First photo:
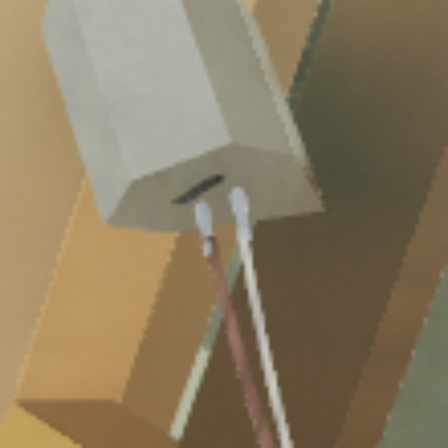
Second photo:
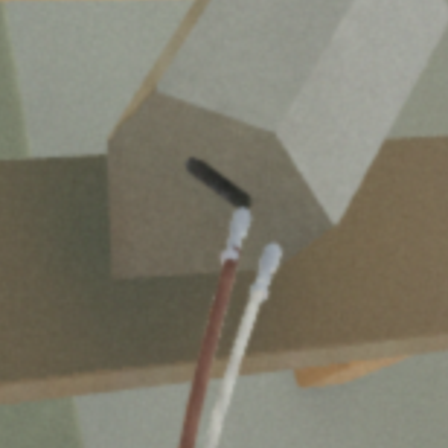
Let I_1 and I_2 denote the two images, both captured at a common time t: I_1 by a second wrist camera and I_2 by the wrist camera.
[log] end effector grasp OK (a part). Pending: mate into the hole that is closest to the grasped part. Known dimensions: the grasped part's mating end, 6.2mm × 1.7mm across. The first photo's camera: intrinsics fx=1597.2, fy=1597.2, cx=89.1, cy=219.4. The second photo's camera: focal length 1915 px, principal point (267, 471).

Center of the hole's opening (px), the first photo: (198, 190)
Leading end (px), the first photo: (218, 196)
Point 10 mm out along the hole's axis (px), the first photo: (223, 264)
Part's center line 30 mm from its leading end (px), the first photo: (269, 411)
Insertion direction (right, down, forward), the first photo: [-0.28, -0.89, 0.36]
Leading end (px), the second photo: (259, 228)
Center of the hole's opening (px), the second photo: (218, 183)
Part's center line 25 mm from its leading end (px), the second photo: (208, 417)
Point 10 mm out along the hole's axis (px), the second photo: (172, 260)
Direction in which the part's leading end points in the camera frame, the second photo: [0.17, -0.73, 0.66]
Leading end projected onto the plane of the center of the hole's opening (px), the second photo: (275, 199)
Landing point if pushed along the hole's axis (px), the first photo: (208, 168)

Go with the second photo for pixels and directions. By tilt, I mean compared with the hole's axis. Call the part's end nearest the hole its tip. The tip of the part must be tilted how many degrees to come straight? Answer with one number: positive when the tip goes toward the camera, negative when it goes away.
+17°

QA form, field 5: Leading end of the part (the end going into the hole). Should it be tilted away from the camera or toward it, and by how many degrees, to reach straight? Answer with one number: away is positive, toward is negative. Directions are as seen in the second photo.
-17°

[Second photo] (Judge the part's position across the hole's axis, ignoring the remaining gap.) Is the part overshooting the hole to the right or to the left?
right

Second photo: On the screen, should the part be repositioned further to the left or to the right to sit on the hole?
It should be repositioned further to the left.

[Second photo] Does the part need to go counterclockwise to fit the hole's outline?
Yes

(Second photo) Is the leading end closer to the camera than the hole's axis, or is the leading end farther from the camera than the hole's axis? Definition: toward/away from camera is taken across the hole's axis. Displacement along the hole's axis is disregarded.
Closer

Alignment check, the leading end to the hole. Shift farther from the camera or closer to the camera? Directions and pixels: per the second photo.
Farther

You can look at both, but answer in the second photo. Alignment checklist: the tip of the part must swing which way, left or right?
right
